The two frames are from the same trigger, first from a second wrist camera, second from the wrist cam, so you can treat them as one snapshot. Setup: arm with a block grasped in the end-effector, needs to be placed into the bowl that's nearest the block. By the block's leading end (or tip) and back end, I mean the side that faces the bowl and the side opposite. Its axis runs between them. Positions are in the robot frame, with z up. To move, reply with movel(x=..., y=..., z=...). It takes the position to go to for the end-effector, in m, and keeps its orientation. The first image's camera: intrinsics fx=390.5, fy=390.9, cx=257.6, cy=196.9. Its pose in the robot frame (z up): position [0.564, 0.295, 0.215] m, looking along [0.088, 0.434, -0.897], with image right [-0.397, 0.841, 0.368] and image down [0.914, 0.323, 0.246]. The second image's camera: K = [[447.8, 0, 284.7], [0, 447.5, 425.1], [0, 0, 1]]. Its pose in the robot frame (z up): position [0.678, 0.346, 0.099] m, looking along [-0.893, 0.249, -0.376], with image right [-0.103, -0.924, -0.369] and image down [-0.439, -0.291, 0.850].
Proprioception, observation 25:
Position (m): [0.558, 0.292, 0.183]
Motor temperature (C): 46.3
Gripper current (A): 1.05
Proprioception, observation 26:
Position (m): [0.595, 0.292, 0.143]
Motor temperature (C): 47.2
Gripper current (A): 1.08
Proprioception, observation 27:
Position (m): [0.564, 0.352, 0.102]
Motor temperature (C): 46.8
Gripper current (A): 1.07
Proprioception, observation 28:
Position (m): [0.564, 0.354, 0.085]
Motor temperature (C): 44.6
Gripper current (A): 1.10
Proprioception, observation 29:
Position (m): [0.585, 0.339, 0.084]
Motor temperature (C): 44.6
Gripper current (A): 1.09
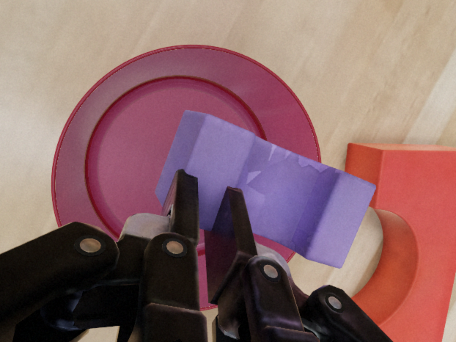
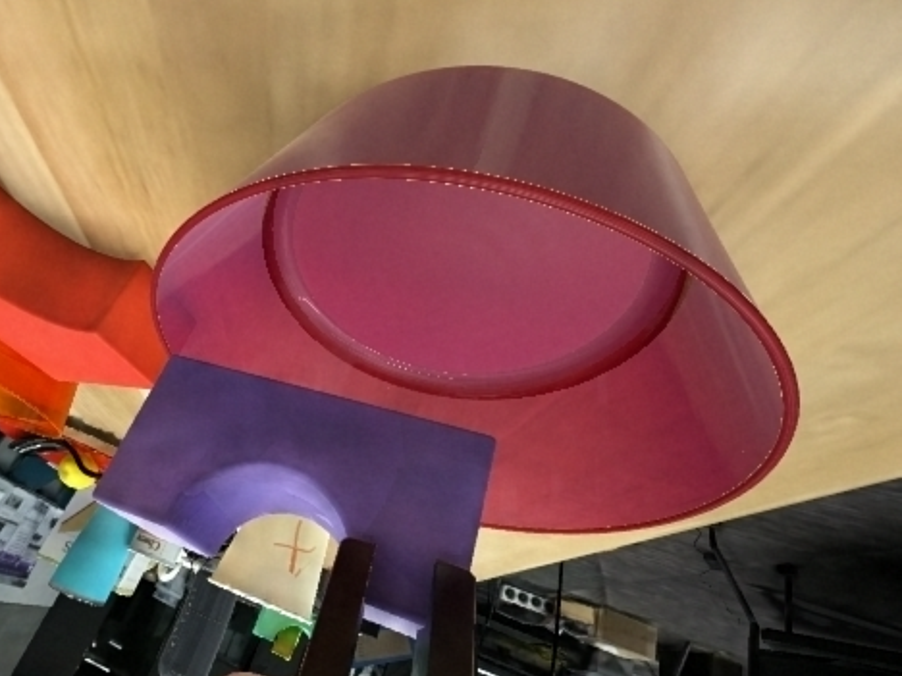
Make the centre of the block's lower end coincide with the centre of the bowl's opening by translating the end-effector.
movel(x=0.596, y=0.322, z=0.083)

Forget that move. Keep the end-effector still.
movel(x=0.585, y=0.339, z=0.084)
